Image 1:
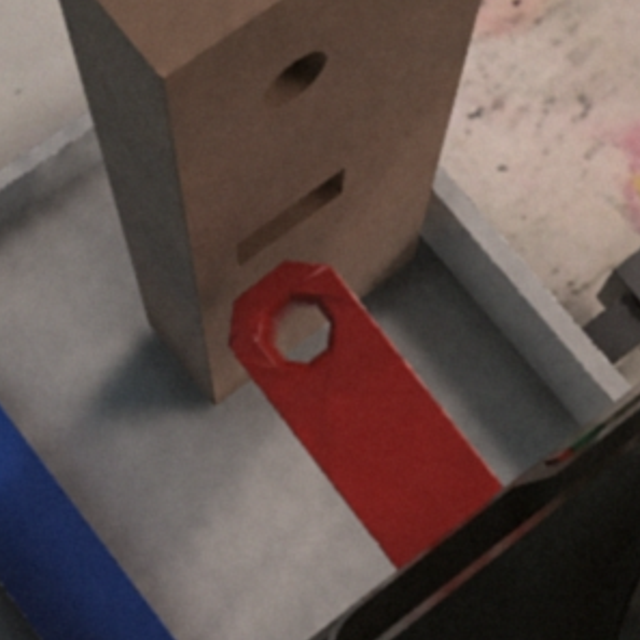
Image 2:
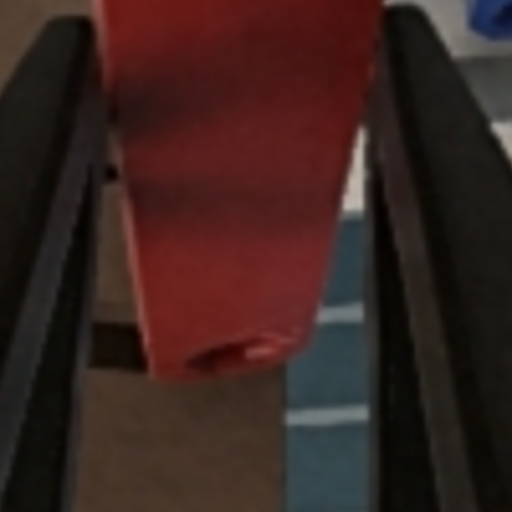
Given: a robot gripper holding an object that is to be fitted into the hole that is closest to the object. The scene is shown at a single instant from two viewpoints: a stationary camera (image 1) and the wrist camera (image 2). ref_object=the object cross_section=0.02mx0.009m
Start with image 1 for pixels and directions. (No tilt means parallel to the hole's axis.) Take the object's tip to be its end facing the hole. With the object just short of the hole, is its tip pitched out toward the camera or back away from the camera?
Out toward the camera
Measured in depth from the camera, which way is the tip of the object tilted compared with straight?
Toward the camera
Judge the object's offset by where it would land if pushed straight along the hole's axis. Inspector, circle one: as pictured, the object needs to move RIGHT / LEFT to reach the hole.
Right
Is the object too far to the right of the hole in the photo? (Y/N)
N
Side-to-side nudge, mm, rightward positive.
9.9 mm
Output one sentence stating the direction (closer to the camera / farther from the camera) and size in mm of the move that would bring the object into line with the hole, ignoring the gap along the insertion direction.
Move it 5.0 mm farther from the camera.
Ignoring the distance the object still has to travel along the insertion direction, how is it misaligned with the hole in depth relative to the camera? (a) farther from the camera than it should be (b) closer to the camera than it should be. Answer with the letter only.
b
